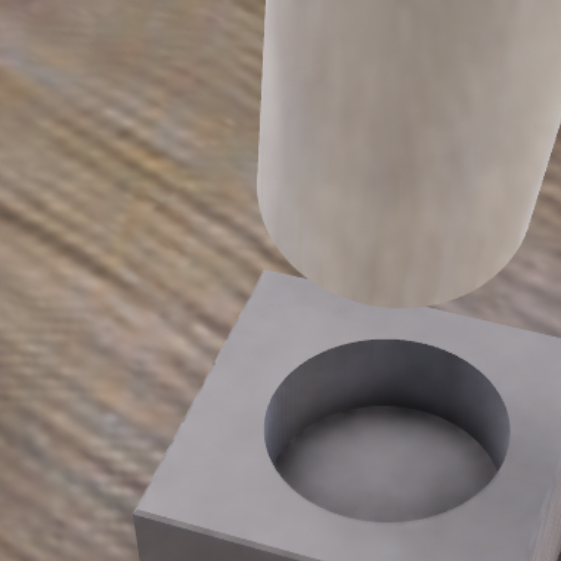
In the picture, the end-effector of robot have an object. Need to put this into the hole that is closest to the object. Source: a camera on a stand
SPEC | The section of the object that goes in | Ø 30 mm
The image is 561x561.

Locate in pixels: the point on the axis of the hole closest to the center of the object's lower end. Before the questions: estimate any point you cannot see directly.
x=395, y=191
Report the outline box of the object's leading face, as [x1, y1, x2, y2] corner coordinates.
[257, 76, 532, 308]
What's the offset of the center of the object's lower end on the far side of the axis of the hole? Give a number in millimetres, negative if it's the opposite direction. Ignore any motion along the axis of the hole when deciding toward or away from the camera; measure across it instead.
0
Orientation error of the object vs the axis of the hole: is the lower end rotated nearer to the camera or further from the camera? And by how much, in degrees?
further, 14.7°
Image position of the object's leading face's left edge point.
x=257, y=180
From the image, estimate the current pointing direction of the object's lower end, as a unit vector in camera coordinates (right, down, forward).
[-0.01, 0.37, 0.93]
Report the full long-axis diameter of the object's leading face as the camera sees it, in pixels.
276 px
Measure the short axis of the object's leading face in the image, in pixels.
231 px
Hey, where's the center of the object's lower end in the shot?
x=394, y=188
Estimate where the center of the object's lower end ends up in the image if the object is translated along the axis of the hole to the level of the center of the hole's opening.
x=385, y=424
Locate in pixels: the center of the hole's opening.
x=386, y=426
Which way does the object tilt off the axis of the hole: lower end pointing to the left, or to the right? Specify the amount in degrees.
left, 4.8°
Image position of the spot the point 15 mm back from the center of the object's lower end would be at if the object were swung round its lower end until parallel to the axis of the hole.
x=399, y=73
